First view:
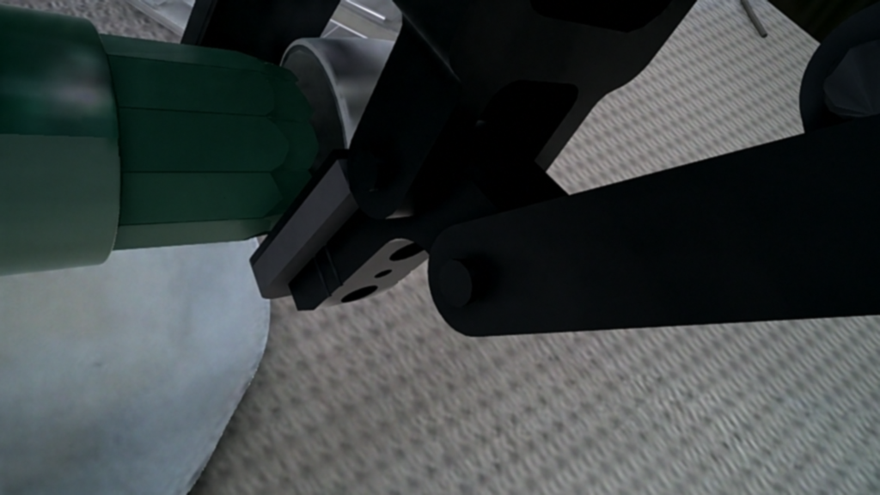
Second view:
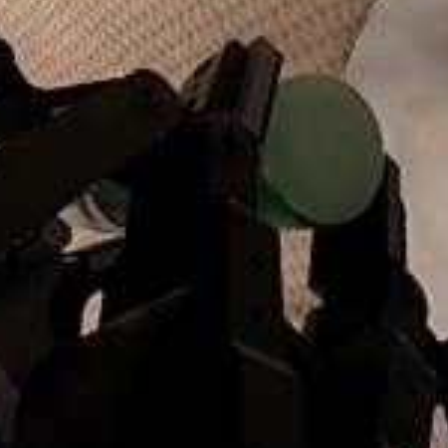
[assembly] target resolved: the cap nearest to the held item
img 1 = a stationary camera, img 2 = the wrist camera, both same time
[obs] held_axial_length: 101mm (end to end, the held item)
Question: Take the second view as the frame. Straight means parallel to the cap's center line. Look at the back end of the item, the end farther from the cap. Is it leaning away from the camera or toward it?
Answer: Toward it

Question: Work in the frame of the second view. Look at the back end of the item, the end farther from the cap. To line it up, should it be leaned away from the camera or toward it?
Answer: Away

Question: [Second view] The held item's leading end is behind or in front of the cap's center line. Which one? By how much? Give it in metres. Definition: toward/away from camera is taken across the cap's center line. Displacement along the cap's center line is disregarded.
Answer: behind, 0.0002 m

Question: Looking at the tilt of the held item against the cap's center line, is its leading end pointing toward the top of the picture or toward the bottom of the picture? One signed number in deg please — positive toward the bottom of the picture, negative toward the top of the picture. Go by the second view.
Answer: -2.6

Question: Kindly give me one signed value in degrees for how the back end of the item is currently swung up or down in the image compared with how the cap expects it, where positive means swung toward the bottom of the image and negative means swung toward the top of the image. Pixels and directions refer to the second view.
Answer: +2.6°
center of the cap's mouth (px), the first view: (309, 145)
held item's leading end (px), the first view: (280, 149)
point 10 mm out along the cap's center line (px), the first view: (257, 152)
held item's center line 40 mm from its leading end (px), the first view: (23, 143)
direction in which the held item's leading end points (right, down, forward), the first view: [0.76, -0.08, 0.64]
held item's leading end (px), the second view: (139, 173)
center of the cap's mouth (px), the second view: (129, 175)
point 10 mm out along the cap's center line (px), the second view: (146, 171)
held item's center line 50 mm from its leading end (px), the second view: (215, 163)
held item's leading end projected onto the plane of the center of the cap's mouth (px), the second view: (130, 175)
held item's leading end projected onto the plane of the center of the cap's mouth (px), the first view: (309, 145)
